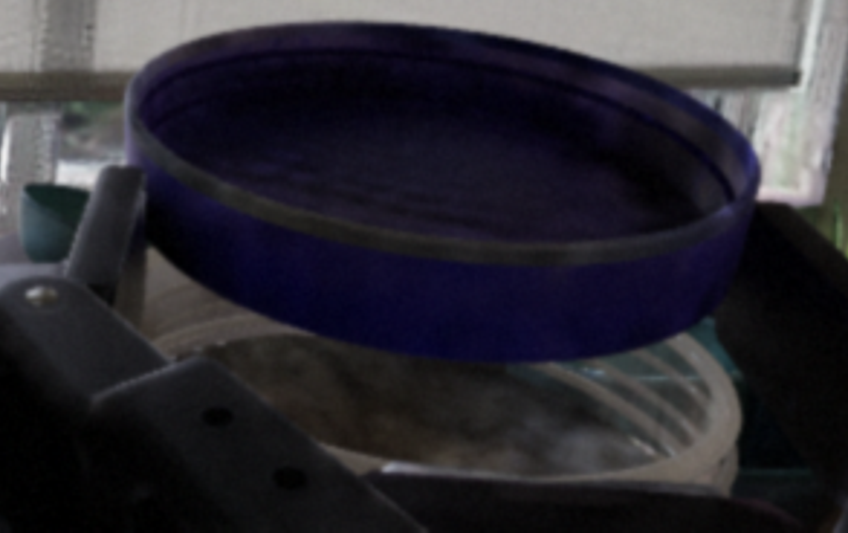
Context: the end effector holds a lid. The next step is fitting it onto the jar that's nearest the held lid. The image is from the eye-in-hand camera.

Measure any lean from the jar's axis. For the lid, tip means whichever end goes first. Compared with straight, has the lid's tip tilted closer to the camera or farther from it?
Farther from the camera.
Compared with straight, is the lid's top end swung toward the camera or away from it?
The top end is swung toward the camera.
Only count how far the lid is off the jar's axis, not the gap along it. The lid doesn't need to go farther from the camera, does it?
No, it doesn't.
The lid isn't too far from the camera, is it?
Yes, it is.
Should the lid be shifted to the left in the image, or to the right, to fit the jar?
It should be shifted to the right.
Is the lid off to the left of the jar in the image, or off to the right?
It's off to the left.
